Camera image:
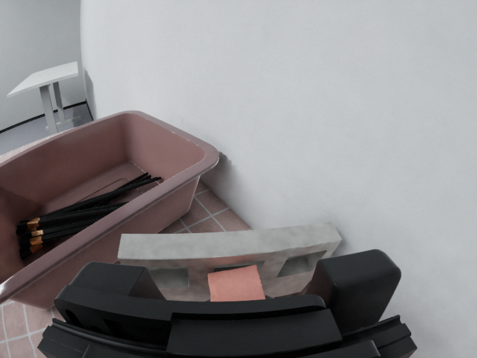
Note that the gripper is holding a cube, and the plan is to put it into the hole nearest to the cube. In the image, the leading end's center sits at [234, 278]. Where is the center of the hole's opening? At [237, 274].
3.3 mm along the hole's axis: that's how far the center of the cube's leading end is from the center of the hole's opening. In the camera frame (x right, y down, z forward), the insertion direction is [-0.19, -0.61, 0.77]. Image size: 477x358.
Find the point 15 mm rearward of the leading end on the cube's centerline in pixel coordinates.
[237, 297]
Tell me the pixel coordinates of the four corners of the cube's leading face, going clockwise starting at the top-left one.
[207, 272], [256, 263], [257, 283], [215, 291]
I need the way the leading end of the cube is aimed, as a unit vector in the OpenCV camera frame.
[-0.17, -0.58, 0.80]
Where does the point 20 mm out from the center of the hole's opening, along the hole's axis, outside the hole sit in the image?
[242, 298]
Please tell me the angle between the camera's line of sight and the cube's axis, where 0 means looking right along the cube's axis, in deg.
62.4°
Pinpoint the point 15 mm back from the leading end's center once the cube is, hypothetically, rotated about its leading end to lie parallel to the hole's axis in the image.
[238, 297]
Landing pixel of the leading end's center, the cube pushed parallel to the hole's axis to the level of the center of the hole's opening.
[233, 275]
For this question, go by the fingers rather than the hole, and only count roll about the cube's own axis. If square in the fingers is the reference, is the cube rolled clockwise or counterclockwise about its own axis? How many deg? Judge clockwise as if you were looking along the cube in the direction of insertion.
counterclockwise, 2.7°
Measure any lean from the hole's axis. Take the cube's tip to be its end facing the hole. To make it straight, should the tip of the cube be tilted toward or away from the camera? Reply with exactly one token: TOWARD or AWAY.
TOWARD
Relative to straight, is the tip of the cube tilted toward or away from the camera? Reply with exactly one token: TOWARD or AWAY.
AWAY
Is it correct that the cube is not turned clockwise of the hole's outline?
Yes
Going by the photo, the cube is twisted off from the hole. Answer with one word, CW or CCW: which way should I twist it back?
CW
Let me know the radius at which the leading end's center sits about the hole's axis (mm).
3.0 mm
